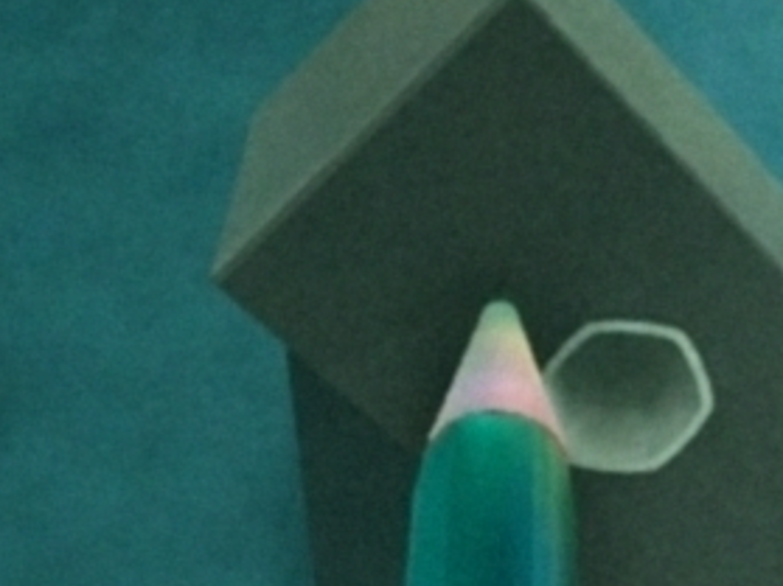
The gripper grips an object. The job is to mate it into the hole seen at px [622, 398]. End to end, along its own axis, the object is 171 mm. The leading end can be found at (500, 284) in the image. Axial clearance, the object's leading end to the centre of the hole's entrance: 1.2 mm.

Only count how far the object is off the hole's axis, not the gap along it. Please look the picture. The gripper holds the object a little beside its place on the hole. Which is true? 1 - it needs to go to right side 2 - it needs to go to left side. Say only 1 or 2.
1
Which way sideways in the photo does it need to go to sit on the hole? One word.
right
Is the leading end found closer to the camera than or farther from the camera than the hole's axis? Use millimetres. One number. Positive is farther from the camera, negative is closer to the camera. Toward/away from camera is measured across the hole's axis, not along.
-9.1
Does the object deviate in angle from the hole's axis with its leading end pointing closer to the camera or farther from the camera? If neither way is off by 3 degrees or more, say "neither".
Closer
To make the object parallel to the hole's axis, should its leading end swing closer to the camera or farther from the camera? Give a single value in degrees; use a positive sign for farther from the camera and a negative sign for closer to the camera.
8
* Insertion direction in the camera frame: [-0.02, -0.56, 0.83]
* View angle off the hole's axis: 30 degrees
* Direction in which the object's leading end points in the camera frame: [0.04, -0.68, 0.74]
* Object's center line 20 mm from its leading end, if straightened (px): (519, 478)
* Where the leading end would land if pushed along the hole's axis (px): (499, 275)
